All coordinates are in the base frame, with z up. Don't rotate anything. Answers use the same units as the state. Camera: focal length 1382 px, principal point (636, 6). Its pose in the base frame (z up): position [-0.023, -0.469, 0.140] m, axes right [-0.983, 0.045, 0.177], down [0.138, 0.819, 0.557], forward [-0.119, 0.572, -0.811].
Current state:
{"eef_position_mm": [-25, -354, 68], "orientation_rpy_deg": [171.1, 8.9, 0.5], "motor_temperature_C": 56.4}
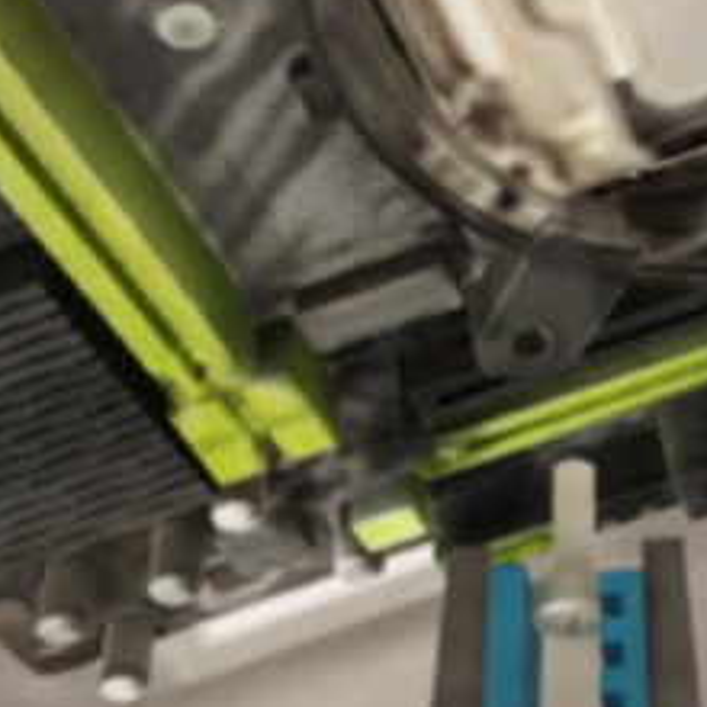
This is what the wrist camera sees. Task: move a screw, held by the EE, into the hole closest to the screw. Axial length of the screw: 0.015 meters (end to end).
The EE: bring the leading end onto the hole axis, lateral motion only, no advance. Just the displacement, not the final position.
[2, 1, 0]
